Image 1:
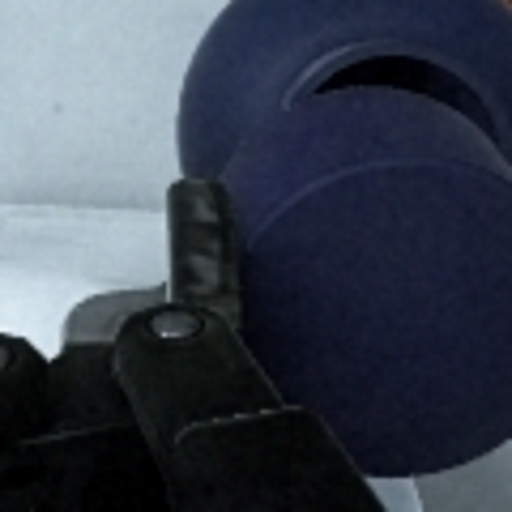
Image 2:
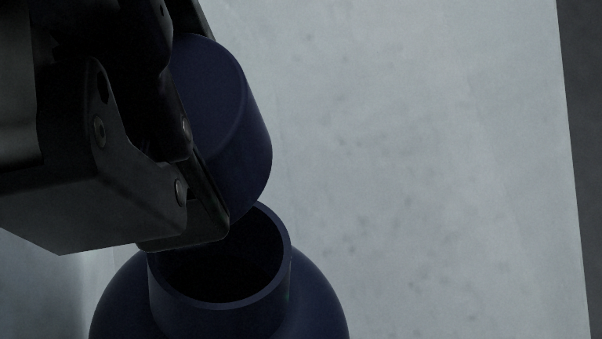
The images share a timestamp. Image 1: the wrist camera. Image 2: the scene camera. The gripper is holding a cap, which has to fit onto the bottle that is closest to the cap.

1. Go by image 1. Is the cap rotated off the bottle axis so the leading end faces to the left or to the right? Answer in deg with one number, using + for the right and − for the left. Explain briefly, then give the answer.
Leading end at [360, 231]
20 mm back along its center line: [387, 297]
If it were straight, that would be at [375, 257]
The difference has a component of 13.7 px to the right
At about 8.36 px/mm, that's 13.7 / 8.36 = 1.6 mm
Its back end leans asin(1.6 / 20) = 5° that way, so its leading end points to the left
Answer: -5

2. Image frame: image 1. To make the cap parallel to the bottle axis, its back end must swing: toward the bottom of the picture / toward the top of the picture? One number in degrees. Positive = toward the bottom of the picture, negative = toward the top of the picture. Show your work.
Leading end at [360, 231]
20 mm back along its center line: [387, 297]
If it were straight, that would be at [375, 257]
The difference has a component of 40.8 px toward the bottom of the picture
At about 8.13 px/mm, that's 40.8 / 8.13 = 5.0 mm
Its back end leans asin(5.0 / 20) = 14° that way, so its leading end points toward the top of the picture
Answer: -14

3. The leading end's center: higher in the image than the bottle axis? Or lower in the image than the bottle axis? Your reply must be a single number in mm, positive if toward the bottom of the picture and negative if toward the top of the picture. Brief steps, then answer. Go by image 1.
Leading end at [360, 231], bottle at [393, 160]
Gap along the axis ≈ 24.0 mm
Pushed straight on, it lands at [346, 206]
Its miss has a component of 46.9 px toward the bottom of the picture
Scale that way ≈ 6.41 px/mm
Offset = 46.9 / 6.41 = 7.3 mm
Answer: 7.3
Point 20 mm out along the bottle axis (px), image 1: [409, 175]
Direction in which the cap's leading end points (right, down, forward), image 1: [0.03, -0.30, 0.95]
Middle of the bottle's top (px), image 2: [219, 249]
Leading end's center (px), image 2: [188, 168]
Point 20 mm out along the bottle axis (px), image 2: [219, 200]
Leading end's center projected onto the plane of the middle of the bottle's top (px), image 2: [189, 227]

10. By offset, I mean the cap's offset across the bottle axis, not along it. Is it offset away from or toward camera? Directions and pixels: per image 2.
Away

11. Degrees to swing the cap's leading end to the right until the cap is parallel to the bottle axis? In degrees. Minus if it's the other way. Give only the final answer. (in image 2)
-15

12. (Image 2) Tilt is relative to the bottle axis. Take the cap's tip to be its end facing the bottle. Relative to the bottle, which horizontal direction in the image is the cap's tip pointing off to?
Right
